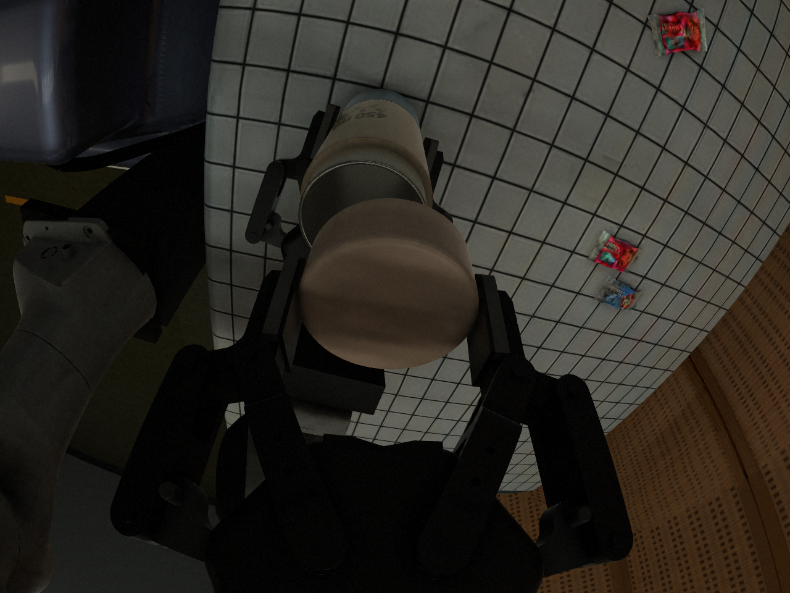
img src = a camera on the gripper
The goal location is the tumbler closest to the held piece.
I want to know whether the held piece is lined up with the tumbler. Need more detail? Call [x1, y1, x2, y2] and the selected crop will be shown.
[230, 130, 540, 440]
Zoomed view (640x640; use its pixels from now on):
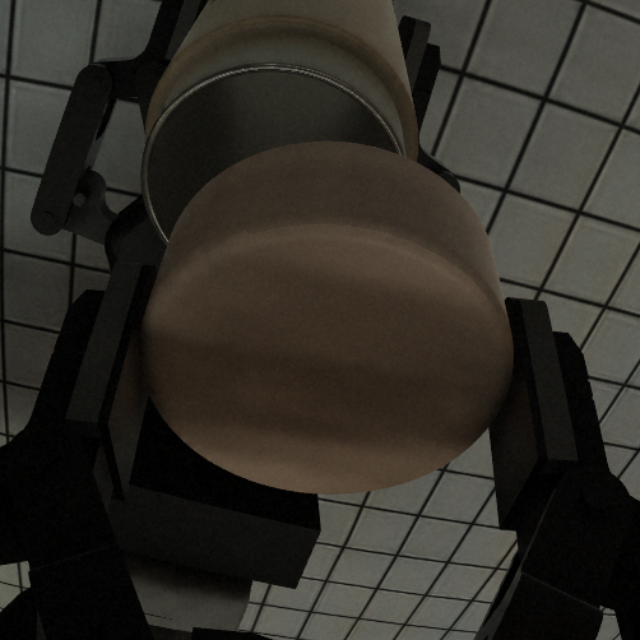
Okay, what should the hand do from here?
Shift the held piece 1.30 cm left and 0.81 cm closer to the camera. Then push it straight on.
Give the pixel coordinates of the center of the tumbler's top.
(272, 191)
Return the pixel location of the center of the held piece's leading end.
(329, 289)
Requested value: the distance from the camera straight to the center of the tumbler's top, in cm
16.4 cm
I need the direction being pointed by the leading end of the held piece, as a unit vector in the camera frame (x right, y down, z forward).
[0.02, -0.66, 0.75]
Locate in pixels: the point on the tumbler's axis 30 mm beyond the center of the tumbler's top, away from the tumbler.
(259, 273)
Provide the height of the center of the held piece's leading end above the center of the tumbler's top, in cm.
2.16 cm
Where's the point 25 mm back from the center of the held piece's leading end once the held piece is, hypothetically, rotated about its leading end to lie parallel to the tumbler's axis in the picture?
(326, 377)
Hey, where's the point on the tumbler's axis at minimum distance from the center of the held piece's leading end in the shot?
(263, 247)
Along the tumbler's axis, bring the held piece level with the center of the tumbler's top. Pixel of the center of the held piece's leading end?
(331, 229)
